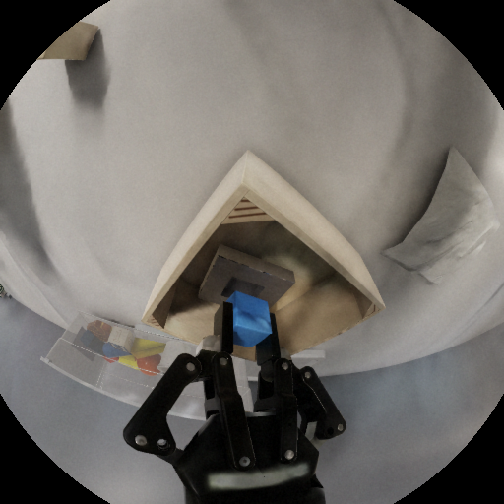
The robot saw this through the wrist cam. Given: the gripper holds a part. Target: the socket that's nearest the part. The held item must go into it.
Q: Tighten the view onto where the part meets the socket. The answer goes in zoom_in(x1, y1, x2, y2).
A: zoom_in(200, 260, 300, 360)
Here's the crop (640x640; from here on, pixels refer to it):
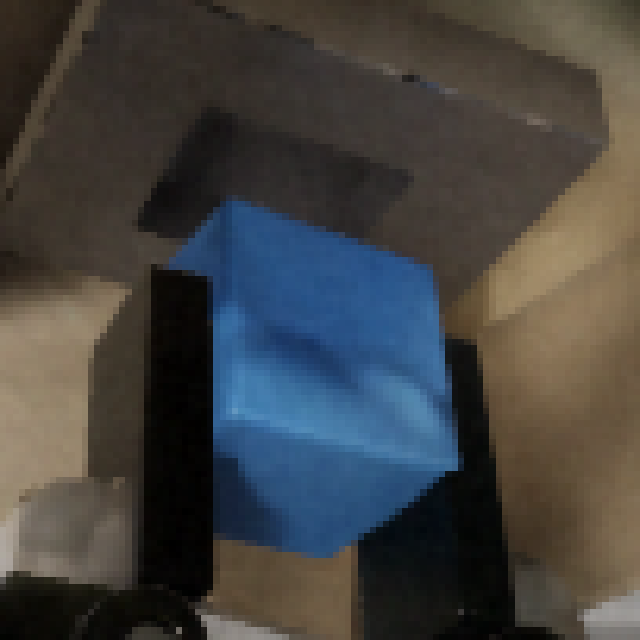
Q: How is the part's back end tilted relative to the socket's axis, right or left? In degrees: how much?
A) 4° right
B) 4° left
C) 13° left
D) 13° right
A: A
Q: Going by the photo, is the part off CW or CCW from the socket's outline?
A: It's off 7° CW.
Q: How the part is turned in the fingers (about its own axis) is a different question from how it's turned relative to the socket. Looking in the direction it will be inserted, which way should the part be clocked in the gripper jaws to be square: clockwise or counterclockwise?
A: Counterclockwise
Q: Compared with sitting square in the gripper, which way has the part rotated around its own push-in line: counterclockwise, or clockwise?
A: It has rotated clockwise, by 7 degrees.
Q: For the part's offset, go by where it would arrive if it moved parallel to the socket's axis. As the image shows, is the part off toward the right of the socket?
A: Yes
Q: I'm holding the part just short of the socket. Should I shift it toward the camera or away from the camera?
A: I should shift it away from the camera.
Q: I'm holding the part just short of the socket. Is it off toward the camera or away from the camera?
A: It's off toward the camera.
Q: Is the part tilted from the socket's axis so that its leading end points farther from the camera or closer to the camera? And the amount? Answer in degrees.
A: farther, 1°
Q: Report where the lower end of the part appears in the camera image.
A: (275,288)
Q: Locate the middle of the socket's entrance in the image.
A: (269,202)
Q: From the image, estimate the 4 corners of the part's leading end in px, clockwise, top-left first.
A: (228,188), (437,262), (315,368), (119,309)
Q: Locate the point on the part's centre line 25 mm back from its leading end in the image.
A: (283,465)
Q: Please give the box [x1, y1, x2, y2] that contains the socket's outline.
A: [130, 105, 417, 284]
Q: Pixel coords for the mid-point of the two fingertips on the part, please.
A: (283,344)
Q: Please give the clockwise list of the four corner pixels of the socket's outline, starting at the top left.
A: (205,105), (417,174), (324,284), (130,226)
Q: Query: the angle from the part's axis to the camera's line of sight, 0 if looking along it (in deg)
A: 55°
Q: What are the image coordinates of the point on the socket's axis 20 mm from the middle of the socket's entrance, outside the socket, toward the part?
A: (262,325)
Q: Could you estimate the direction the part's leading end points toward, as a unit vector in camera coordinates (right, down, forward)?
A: [-0.06, -0.63, 0.77]
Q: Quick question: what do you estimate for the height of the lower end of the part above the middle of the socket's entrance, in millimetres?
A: 18 mm
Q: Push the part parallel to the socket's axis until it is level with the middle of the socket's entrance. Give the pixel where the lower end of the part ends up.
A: (281,179)
